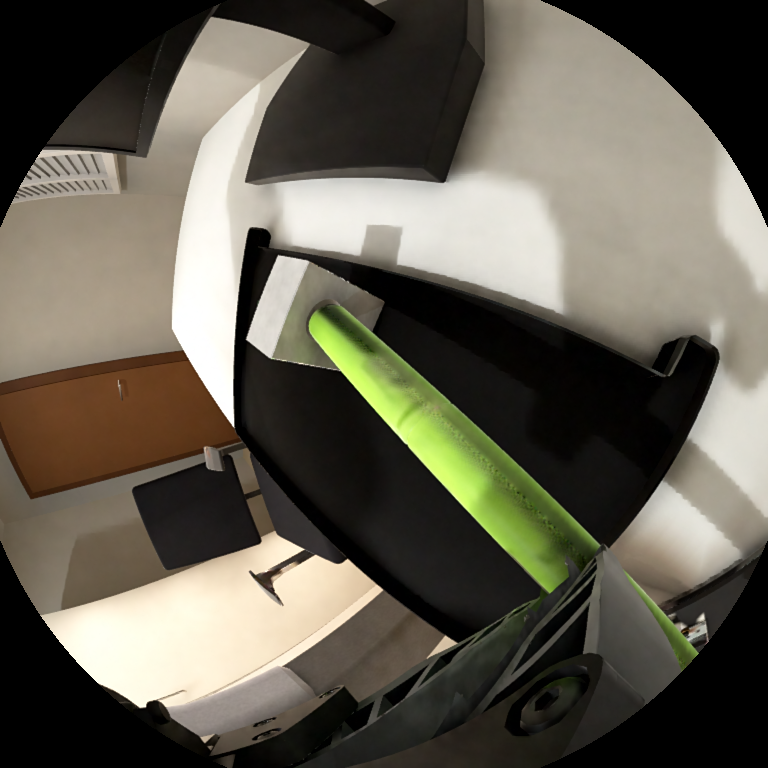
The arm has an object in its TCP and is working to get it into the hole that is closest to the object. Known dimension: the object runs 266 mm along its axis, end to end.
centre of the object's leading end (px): (326, 321)
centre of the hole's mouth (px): (324, 321)
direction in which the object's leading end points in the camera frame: [-0.58, -0.60, 0.55]
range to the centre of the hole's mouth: 13.6 cm
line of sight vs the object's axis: 39.3°
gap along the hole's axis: 2.5 mm
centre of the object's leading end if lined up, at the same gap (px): (328, 322)
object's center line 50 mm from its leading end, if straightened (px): (413, 361)
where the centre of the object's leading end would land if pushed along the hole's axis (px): (322, 319)
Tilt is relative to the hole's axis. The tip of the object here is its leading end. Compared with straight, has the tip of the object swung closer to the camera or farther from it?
farther
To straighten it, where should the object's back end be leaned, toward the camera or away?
It should be leaned away from the camera.
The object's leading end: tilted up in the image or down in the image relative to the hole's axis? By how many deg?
up, 12.9°
